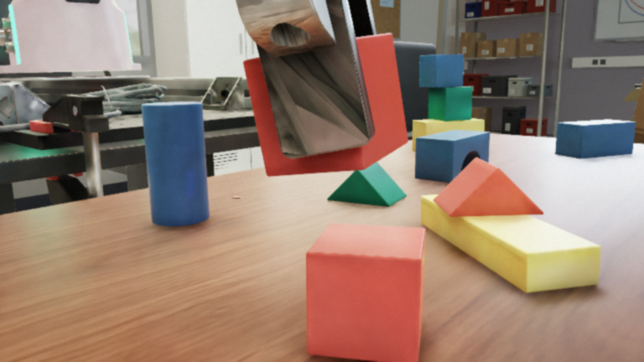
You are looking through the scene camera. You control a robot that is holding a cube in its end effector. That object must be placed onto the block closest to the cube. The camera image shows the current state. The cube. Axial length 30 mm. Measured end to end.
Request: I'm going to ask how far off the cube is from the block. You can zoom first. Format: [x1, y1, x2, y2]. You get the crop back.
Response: [180, 50, 480, 350]
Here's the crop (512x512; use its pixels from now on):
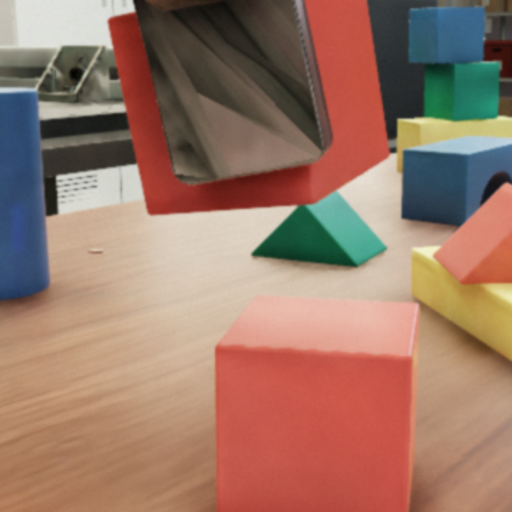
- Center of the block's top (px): (323, 321)
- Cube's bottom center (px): (273, 186)
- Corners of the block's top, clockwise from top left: (253, 293), (420, 301), (412, 357), (213, 345)
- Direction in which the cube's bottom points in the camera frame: [0.19, 0.96, 0.21]
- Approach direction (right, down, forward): [0.02, 0.98, 0.20]
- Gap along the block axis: 23 mm
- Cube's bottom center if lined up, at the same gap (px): (323, 184)
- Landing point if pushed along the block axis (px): (274, 325)
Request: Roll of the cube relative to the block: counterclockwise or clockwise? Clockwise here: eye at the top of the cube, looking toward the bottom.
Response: Clockwise
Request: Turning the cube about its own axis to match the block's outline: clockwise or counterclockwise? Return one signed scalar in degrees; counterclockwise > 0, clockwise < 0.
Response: +16.7
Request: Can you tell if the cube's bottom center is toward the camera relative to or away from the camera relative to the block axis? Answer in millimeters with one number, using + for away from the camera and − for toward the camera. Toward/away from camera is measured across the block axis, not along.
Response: -2
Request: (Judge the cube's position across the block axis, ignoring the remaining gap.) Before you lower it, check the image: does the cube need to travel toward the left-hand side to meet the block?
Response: No
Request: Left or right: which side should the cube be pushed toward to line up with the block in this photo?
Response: right
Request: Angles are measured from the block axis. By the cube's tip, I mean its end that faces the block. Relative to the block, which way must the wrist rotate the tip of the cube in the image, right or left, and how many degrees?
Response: Left, 9.7 degrees
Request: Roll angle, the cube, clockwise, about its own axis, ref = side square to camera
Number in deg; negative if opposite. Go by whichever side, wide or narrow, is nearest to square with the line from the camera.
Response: +29.6
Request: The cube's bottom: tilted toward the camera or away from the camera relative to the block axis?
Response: Away
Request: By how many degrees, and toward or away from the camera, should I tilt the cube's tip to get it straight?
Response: 1.7 degrees, toward the camera.
